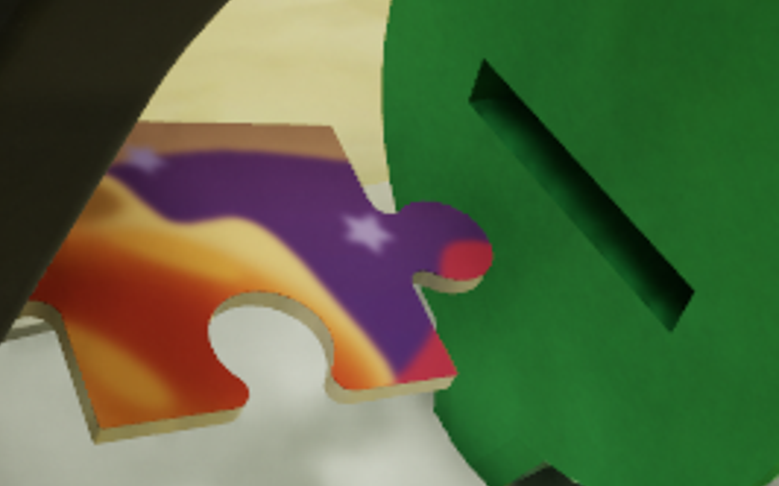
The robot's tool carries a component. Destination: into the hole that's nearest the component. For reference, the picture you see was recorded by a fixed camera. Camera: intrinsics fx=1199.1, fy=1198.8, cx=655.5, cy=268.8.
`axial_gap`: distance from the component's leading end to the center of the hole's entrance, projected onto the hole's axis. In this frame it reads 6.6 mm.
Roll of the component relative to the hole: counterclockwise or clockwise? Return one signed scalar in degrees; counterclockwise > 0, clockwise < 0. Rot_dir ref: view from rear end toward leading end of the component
-5
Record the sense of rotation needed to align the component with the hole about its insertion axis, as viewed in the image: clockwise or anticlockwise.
anticlockwise
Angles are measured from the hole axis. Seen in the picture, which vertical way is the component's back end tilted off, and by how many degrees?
Up, 11°
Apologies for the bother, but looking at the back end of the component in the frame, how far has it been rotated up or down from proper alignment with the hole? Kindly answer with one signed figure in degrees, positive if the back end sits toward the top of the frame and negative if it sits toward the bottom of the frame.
+11°
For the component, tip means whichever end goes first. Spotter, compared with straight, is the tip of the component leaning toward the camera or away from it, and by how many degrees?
Away from the camera, 2°
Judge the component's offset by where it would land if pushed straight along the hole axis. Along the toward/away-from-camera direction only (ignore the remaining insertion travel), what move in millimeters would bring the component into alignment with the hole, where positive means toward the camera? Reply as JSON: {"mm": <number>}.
{"mm": 7.4}
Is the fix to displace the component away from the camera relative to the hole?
No
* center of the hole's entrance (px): [573, 190]
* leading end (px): [483, 243]
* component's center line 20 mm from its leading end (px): [290, 255]
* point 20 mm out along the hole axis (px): [395, 240]
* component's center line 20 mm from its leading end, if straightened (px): [296, 300]
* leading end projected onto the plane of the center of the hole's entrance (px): [536, 227]
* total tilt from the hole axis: 11°
